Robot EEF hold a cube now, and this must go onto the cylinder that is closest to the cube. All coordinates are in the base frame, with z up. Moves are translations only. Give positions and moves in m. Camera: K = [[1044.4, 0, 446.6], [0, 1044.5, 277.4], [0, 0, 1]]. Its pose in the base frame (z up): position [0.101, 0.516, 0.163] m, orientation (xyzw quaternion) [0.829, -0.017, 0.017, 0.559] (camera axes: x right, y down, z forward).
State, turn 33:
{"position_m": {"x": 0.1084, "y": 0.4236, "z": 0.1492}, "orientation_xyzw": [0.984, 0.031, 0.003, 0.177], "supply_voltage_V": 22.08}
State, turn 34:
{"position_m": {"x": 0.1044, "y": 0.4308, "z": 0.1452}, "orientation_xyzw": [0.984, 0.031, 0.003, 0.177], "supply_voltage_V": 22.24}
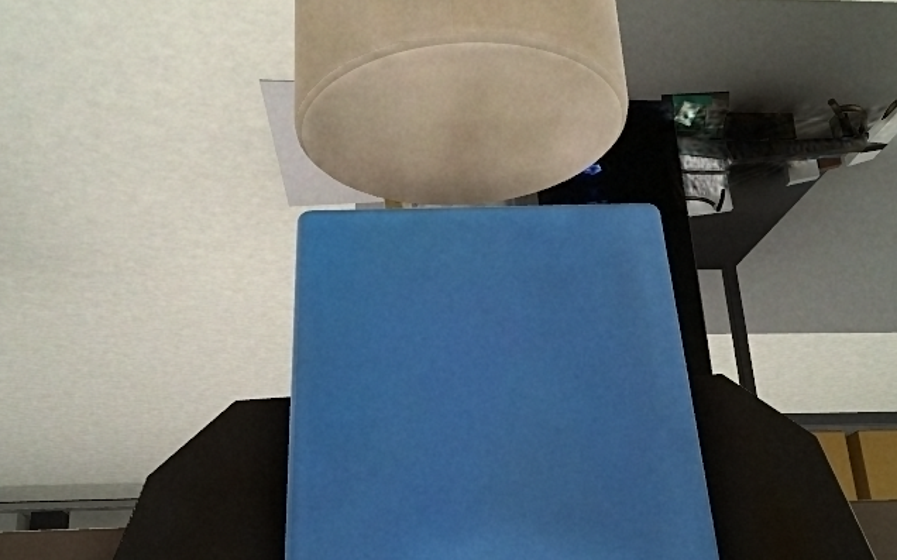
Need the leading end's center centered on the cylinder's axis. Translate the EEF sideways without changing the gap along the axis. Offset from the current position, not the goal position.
{"x": 0.0000, "y": 0.0018, "z": 0.0000}

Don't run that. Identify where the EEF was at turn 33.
{"x": 0.1084, "y": 0.4236, "z": 0.1492}
